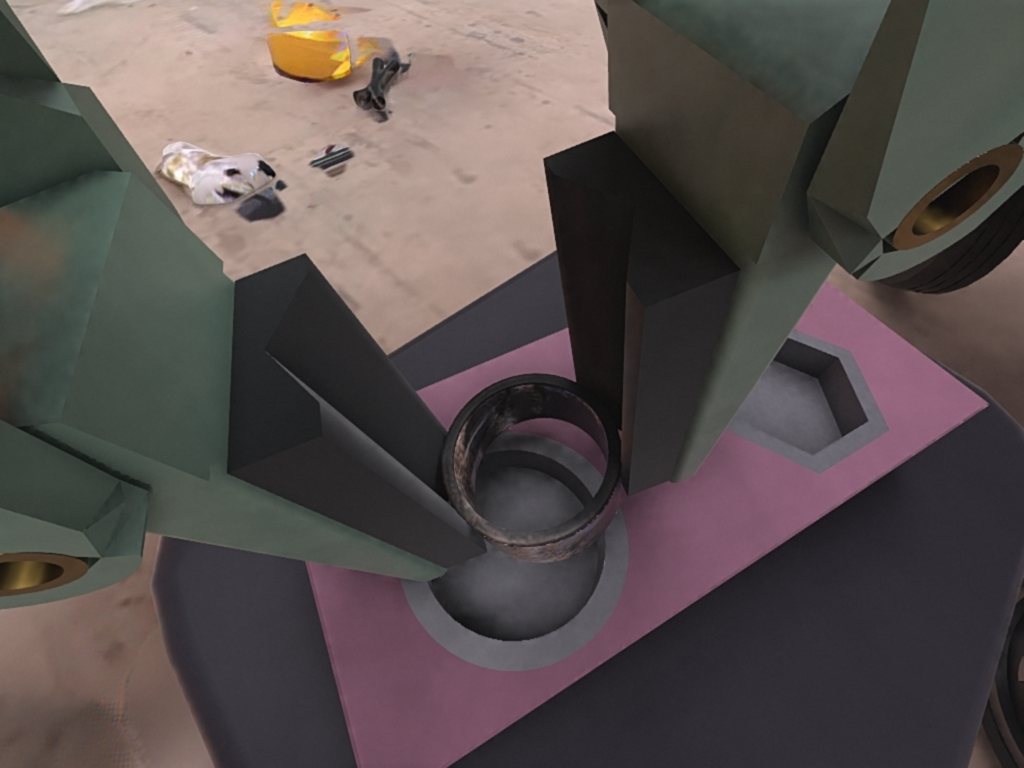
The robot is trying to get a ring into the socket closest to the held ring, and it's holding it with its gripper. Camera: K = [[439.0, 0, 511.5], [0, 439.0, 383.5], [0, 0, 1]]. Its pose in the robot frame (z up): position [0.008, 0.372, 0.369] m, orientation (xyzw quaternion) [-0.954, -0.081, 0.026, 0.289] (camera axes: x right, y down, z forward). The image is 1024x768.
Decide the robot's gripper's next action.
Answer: Tilt the ring's top 11° to the right and 4° further from the camera, pivoting on its lower end. Shift the ring 4 mm to the left and 10 mm nearer to the camera. Then guide it straight in.
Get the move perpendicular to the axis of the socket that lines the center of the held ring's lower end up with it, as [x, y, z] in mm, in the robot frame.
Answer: [-3.6, -10.0, 0.0]
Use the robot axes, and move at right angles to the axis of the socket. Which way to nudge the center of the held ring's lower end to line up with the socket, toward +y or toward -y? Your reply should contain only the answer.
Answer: -y
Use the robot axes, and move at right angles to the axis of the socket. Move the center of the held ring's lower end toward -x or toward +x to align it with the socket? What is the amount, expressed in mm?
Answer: -x, 4 mm
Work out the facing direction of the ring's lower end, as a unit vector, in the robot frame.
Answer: [0.18, 0.09, -0.98]
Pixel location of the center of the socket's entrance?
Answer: (512, 534)
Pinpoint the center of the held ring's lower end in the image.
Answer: (540, 478)
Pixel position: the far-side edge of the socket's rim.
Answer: (520, 450)
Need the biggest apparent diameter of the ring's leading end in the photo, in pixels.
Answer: 158 px
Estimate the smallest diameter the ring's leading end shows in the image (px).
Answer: 152 px
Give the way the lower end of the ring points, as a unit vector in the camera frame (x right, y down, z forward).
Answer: [0.20, 0.50, 0.85]
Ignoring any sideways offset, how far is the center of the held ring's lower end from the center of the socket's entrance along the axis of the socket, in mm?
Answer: Hard to tell from nearly end-on: roughly 0 to 10 mm. A side view would settle it.
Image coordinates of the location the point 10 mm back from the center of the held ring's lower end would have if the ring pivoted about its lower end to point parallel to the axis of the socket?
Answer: (543, 456)
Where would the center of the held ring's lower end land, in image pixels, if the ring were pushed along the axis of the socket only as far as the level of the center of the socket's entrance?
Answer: (539, 485)
